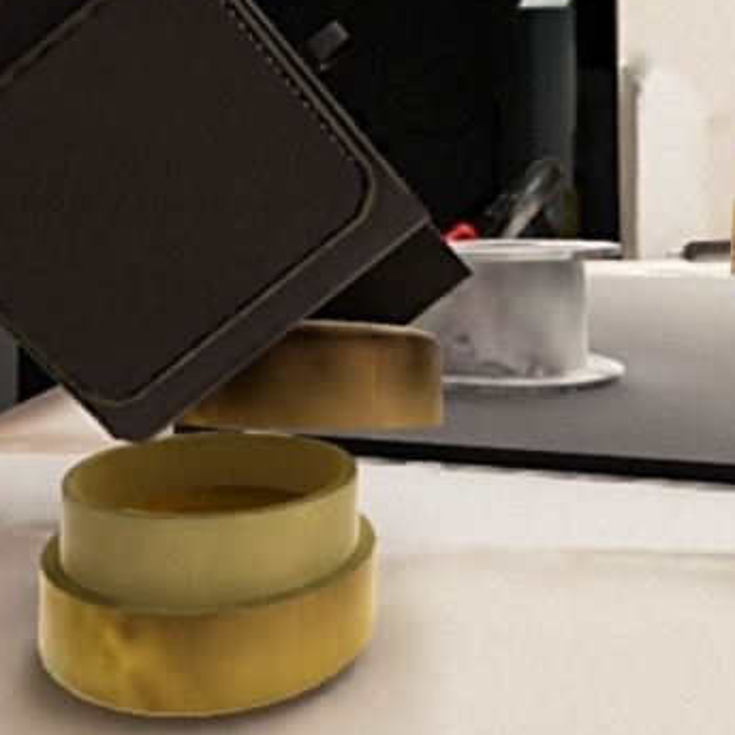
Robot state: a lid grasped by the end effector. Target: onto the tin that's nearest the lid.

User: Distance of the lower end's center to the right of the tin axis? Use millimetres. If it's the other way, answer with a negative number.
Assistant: +6
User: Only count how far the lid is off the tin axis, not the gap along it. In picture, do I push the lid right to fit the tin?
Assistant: No
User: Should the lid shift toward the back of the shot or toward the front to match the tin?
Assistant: Toward the back
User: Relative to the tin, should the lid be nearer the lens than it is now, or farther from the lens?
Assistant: Farther
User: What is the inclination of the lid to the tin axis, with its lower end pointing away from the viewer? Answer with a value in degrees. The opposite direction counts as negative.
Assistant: -10.7
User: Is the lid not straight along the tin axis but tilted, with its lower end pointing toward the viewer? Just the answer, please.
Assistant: Yes
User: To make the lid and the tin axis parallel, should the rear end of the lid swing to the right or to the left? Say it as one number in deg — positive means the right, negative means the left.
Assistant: -2.7
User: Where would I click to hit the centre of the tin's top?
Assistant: (214, 466)
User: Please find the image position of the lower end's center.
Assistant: (278, 418)
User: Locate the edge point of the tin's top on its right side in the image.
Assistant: (357, 460)
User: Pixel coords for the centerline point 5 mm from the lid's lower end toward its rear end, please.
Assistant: (280, 363)
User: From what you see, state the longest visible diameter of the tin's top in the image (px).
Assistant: 295 px
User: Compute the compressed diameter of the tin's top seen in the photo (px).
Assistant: 87 px
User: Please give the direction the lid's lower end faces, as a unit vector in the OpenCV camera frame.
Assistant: [-0.02, 0.97, -0.23]
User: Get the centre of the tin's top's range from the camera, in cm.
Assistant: 7.9 cm
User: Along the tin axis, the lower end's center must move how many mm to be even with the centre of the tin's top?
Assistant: 5 mm
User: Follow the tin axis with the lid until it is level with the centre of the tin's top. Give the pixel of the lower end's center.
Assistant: (277, 471)
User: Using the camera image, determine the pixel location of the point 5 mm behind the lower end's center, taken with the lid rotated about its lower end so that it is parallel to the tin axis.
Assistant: (278, 363)
